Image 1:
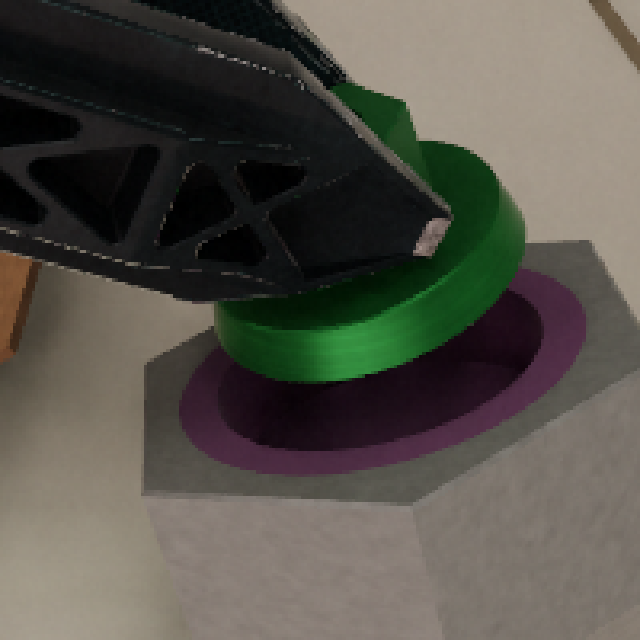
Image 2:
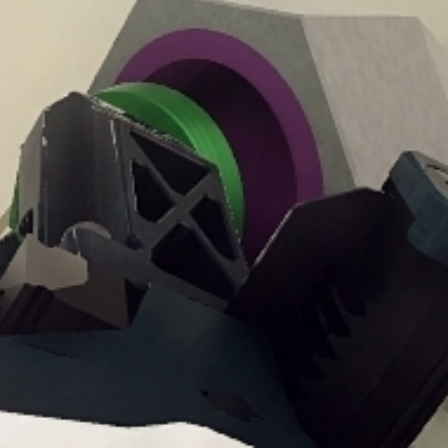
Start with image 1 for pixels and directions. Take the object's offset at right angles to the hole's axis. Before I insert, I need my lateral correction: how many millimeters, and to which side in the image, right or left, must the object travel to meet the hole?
1 mm, left

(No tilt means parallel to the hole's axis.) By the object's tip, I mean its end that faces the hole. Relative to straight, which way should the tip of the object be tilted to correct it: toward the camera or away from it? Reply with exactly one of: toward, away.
toward

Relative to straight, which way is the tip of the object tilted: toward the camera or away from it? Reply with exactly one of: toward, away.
away

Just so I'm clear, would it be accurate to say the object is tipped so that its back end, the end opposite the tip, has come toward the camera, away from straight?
Yes

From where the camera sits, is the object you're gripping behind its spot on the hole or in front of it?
Behind

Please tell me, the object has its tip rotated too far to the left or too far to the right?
Too far to the right.

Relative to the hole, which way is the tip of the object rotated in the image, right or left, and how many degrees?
Right, 5 degrees
